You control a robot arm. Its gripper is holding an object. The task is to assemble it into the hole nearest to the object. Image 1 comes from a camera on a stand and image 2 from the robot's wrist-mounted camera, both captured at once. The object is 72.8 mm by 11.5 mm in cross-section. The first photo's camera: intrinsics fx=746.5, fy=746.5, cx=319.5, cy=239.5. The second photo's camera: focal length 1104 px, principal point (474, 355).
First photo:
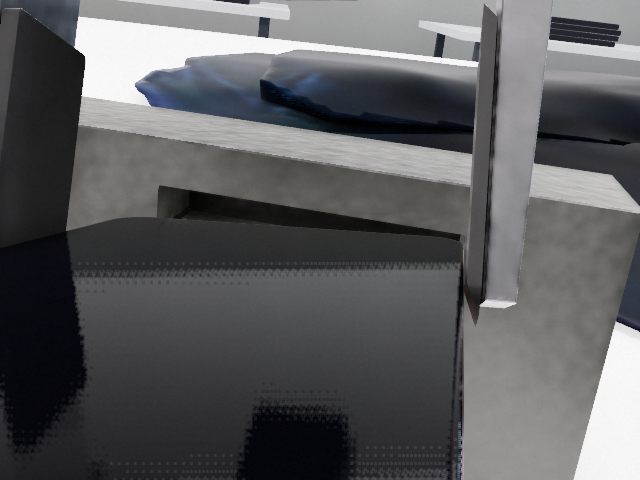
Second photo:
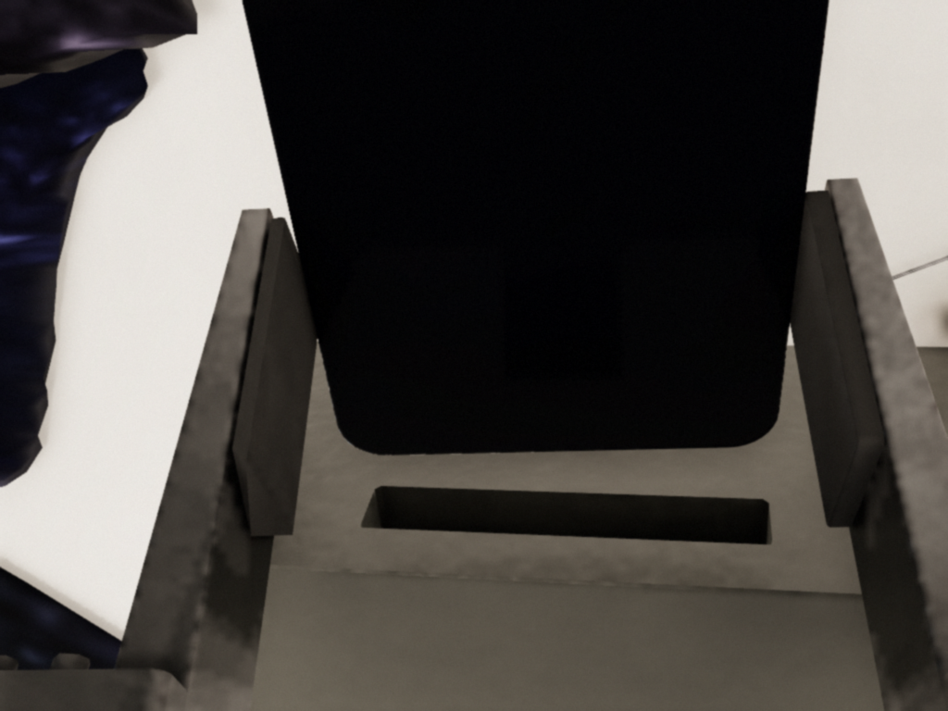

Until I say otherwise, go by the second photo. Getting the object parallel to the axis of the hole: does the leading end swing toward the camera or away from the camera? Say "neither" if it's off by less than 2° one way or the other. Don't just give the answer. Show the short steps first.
Leading end at (555, 429)
50 mm back along its center line: (542, 177)
If it were straight, that would be at (538, 154)
The difference has a component of 18.9 px toward the camera
At about 2.49 px/mm, that's 18.9 / 2.49 = 7.6 mm
Its back end leans asin(7.6 / 50) = 9° that way, so its leading end points away from the camera
Final answer: toward
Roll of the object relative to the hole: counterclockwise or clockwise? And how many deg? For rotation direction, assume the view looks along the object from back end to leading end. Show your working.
Across its leading end, its midline runs from (364, 434) to (752, 424)
Matched to the hole, that would run from (368, 421) to (754, 439)
So it's rolled about 6° counterclockwise
Final answer: counterclockwise, 6°
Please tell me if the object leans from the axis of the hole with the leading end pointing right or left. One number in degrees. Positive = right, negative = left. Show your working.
Leading end at (555, 429)
50 mm back along its center line: (542, 177)
If it were straight, that would be at (538, 154)
The difference has a component of 2.6 px right
At about 6.84 px/mm, that's 2.6 / 6.84 = 0.4 mm
Its back end leans asin(0.4 / 50) = 0° that way
Final answer: 0
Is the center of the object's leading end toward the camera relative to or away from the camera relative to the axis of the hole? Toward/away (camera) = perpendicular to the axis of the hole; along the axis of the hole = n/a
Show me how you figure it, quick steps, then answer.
The second photo: leading end at (555, 429), hole at (562, 513)
The first photo: leading end at (287, 253), hole at (304, 234)
Let g be the gap along the axis, d the offset away from the second photo's camera, and s the offset to the right in the second photo
s ≈ -0.3 mm
In the second photo it looks 14.3 mm out along the axis: 0.78 g + 0.63 d = 14.3
In the first photo it looks -0.9 mm across the axis (right is positive): 0.57 d - 0.82 s = -0.9
Solving: g = 20.0 mm, d = -2.0 mm
Final answer: toward
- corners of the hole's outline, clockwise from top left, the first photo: (158, 184), (465, 235), (456, 286), (155, 234)
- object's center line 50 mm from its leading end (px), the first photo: (208, 308)
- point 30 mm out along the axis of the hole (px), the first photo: (275, 278)
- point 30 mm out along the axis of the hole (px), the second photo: (553, 374)
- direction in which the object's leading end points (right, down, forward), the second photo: [0.08, 0.77, 0.63]
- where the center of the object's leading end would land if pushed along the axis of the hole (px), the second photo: (561, 520)
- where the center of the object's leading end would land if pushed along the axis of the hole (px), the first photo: (305, 226)
